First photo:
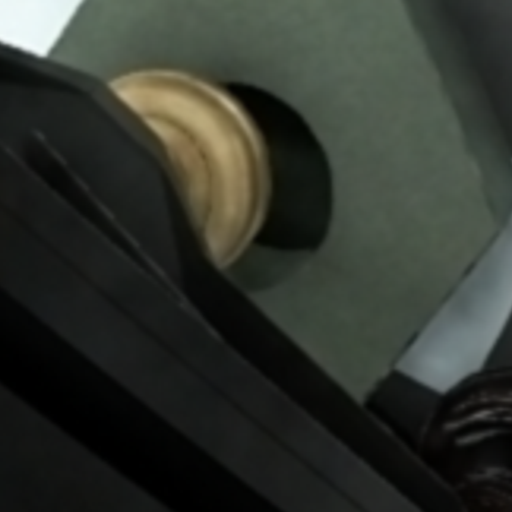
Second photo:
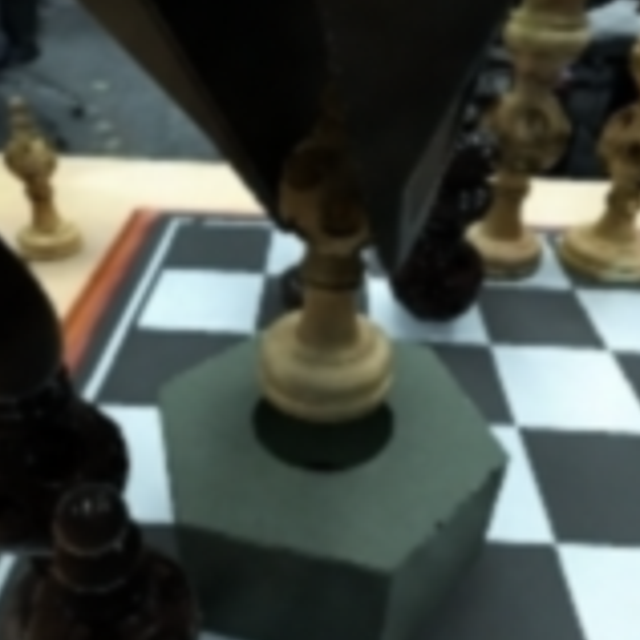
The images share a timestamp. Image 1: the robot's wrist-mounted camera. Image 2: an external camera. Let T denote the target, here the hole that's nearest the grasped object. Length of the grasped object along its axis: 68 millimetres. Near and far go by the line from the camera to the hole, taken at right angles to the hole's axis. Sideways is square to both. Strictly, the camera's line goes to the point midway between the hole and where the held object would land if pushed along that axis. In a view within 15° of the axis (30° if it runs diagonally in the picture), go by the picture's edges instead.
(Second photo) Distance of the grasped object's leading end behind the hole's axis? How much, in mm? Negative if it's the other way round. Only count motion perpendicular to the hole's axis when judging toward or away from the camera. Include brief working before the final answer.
The second photo: leading end at (325, 380), hole at (324, 418)
The first photo: leading end at (174, 172), hole at (229, 188)
Let g be the gap along the axis, d the offset away from the second photo's camera, and s the offset to the right in the second photo
s ≈ -0.2 mm
In the second photo it looks 8.1 mm out along the axis: 0.73 g + 0.68 d = 8.1
In the first photo it looks -5.4 mm across the axis (down is positive): -0.81 d - 0.58 s = -5.4
Solving: g = 4.8 mm, d = 6.8 mm
Final answer: 6.8
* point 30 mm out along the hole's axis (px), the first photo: (151, 229)
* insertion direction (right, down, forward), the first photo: [0.30, -0.12, 0.95]
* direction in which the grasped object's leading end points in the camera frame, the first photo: [0.30, -0.12, 0.95]
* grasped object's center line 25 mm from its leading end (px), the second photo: (332, 279)
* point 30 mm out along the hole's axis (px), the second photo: (331, 296)
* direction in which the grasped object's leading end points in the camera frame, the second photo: [-0.04, 0.81, 0.58]
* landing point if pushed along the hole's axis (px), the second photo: (324, 397)
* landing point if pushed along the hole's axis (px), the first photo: (186, 167)

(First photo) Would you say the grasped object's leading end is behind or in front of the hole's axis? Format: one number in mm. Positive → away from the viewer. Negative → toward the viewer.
4.3

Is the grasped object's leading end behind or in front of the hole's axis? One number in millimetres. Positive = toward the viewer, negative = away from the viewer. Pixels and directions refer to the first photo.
-4.3
